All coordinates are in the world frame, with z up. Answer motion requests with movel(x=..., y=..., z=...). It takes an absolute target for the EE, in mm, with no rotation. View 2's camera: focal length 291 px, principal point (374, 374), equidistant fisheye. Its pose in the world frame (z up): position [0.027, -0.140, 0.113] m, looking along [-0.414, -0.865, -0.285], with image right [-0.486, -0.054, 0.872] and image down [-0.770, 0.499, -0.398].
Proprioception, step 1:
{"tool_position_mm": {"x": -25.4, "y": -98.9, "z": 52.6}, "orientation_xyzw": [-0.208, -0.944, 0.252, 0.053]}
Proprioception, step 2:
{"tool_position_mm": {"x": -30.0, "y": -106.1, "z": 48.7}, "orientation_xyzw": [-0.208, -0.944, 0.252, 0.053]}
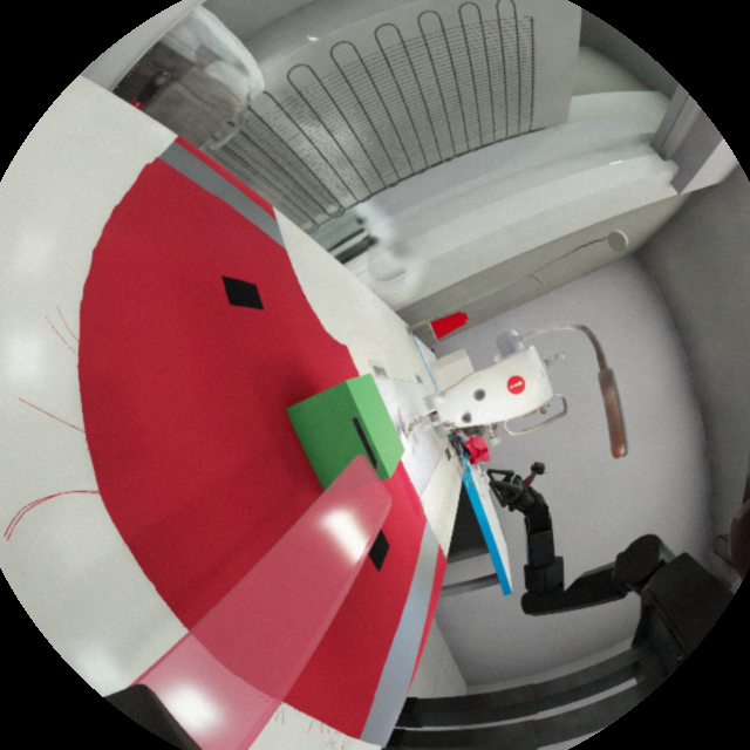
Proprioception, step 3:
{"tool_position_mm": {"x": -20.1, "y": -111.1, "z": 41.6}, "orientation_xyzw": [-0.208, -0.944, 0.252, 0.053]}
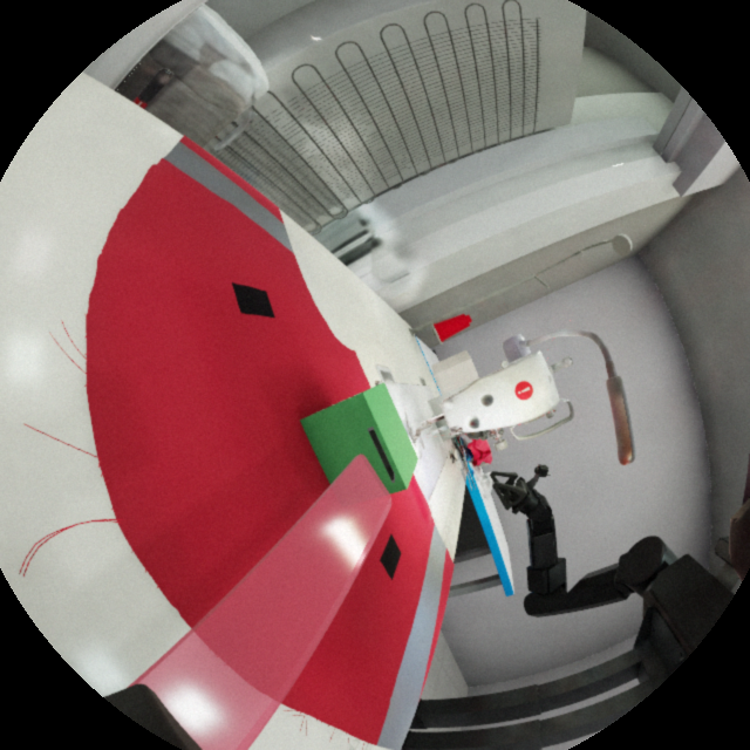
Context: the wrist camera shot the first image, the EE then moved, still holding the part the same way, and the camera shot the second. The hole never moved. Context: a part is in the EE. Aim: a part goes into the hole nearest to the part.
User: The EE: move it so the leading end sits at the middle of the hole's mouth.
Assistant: movel(x=-29.7, y=-138.2, z=38.8)

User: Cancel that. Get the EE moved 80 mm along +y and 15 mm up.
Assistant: movel(x=-20.1, y=-31.1, z=56.6)
